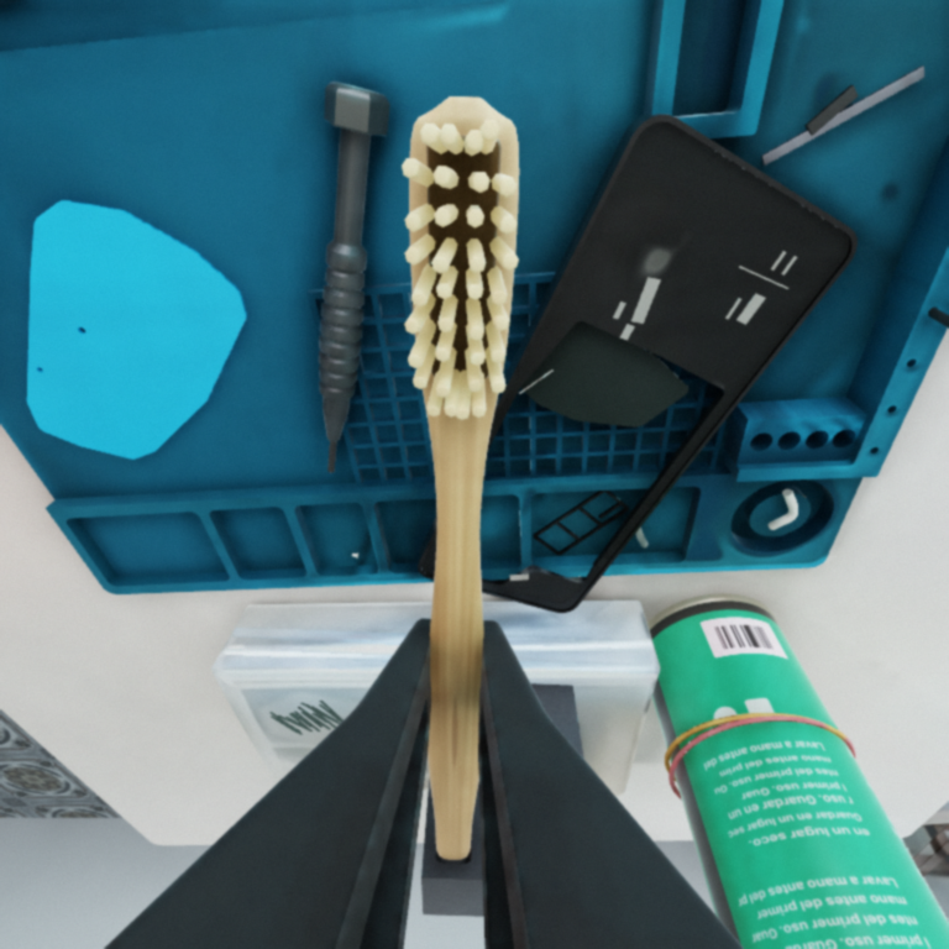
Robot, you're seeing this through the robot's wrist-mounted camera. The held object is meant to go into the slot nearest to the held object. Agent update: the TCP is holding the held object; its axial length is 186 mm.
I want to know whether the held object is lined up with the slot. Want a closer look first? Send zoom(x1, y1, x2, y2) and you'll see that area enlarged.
zoom(380, 770, 510, 900)
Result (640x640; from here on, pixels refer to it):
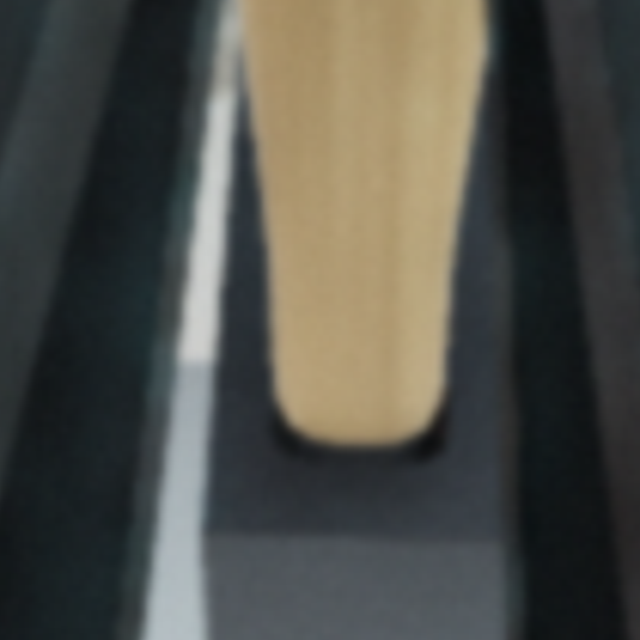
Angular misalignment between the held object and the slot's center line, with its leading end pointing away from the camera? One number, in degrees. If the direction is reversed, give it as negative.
-1
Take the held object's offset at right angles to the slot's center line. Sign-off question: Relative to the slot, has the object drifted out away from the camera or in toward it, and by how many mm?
In toward the camera, 2.3 mm
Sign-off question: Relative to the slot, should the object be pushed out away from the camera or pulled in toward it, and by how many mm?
Out away from the camera, 2.3 mm
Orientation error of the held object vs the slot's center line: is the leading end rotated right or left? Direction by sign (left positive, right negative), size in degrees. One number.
-1
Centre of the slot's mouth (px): (361, 412)
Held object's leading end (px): (358, 420)
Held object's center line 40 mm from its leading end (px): (363, 123)
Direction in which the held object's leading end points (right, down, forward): [-0.03, 0.82, 0.58]
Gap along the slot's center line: 5.9 mm
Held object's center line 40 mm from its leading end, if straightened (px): (374, 138)
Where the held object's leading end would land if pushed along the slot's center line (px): (356, 455)
